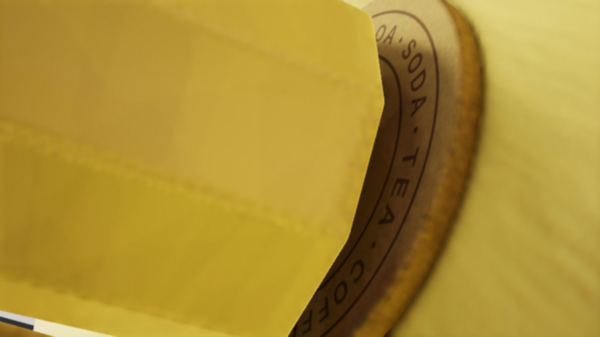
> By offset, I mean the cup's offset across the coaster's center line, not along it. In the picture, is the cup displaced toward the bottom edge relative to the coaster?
Yes

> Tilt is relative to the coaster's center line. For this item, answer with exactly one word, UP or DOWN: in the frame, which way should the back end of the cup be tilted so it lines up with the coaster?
UP

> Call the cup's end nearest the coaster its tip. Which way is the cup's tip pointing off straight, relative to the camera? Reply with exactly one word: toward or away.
toward

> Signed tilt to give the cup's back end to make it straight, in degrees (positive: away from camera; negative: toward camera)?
-2°

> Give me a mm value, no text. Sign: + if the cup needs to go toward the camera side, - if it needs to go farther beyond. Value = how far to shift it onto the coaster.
-5.6

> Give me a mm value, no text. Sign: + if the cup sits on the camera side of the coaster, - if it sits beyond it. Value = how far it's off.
5.6
